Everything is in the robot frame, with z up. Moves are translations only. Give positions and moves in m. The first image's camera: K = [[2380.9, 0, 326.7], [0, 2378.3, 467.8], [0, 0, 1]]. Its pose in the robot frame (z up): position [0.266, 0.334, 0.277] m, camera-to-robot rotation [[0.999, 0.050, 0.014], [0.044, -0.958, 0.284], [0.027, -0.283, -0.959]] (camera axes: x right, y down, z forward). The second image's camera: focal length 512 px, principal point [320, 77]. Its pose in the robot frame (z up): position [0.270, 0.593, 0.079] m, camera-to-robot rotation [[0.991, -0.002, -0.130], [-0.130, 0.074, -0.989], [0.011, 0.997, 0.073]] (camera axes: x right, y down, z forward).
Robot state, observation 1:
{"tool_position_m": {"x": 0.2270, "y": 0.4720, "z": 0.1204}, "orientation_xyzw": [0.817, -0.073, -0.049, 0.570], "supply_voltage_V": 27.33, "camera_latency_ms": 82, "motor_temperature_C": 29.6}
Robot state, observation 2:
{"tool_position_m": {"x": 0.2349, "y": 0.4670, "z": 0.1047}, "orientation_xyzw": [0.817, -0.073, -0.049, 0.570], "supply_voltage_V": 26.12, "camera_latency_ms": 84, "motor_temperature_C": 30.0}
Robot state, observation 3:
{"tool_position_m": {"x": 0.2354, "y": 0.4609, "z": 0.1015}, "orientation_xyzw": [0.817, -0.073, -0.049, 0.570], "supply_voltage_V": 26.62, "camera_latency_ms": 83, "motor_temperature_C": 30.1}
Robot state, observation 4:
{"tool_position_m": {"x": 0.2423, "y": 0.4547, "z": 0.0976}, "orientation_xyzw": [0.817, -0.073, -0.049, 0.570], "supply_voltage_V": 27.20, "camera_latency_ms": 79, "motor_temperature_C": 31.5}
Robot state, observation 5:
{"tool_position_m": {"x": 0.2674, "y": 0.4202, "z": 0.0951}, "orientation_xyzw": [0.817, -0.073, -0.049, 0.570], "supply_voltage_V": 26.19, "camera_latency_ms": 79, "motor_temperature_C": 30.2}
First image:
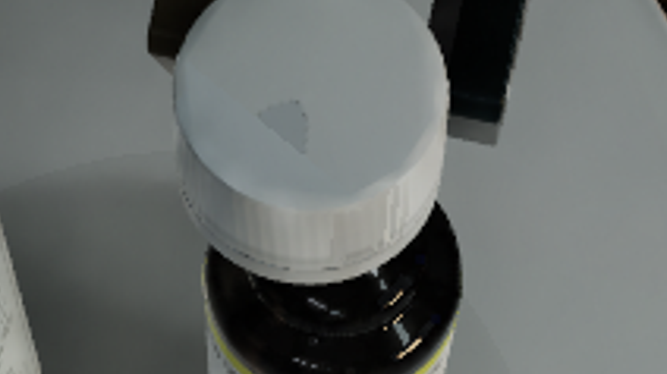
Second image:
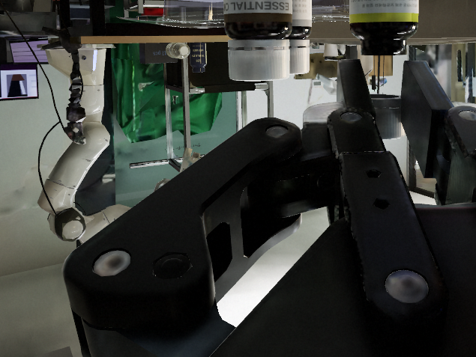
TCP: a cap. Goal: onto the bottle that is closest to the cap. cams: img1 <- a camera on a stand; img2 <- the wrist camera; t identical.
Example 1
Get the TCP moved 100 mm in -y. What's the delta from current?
{"x": 0.0000, "y": -0.1000, "z": 0.0000}
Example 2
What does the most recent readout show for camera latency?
79 ms
